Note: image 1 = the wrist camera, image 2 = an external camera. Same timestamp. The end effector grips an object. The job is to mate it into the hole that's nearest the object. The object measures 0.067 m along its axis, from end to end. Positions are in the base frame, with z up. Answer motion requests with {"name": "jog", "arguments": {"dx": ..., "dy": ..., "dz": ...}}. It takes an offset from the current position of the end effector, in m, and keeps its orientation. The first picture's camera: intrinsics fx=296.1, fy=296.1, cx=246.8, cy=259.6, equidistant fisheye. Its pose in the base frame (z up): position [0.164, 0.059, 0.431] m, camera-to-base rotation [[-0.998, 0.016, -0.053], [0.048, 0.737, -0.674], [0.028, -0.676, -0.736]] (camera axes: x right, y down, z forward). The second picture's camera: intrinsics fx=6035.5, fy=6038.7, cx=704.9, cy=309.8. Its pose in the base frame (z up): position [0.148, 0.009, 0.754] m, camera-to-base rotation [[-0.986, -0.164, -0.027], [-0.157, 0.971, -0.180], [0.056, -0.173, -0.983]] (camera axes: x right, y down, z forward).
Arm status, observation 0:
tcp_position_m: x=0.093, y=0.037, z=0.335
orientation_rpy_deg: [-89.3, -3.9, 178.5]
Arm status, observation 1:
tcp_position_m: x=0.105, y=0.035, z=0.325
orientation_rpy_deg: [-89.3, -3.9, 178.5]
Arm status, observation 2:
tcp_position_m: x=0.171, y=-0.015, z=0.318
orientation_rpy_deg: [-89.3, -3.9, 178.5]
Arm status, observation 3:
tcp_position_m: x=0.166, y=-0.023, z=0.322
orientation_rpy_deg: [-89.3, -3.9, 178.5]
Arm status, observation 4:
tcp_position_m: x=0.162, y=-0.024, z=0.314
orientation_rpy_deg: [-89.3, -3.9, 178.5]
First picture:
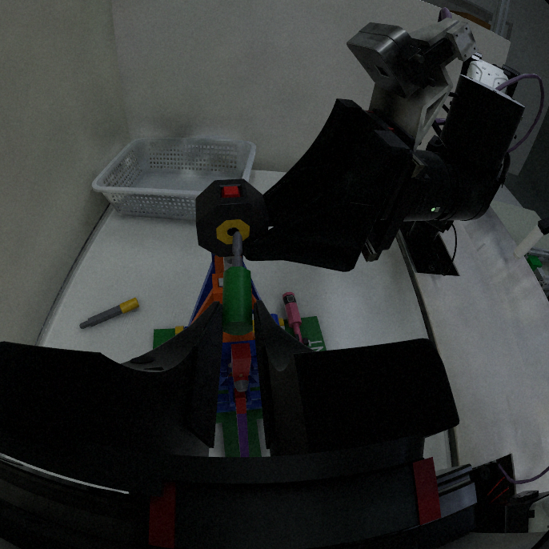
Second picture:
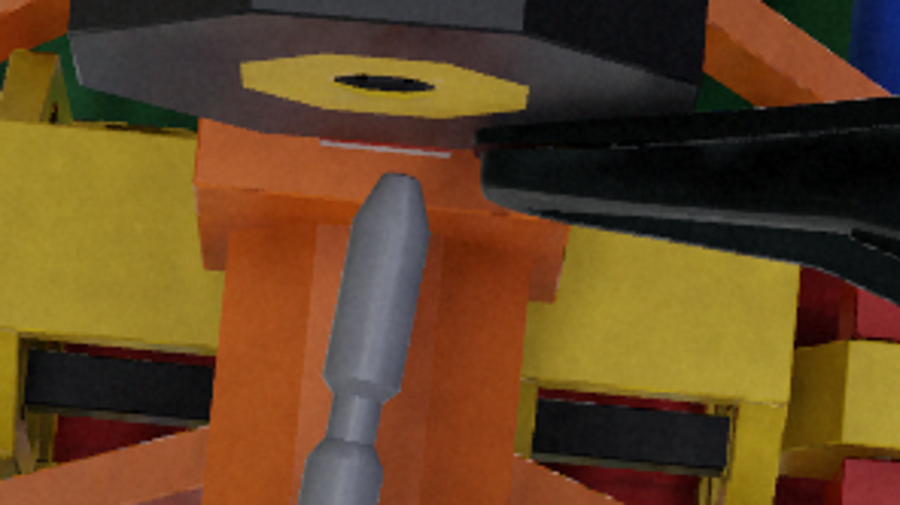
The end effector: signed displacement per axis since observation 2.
x=-0.009, y=-0.009, z=-0.004

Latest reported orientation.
[-89.3, -3.9, 178.5]

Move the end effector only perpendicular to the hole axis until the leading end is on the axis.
{"name": "jog", "arguments": {"dx": 0.002, "dy": 0.000, "dz": -0.007}}
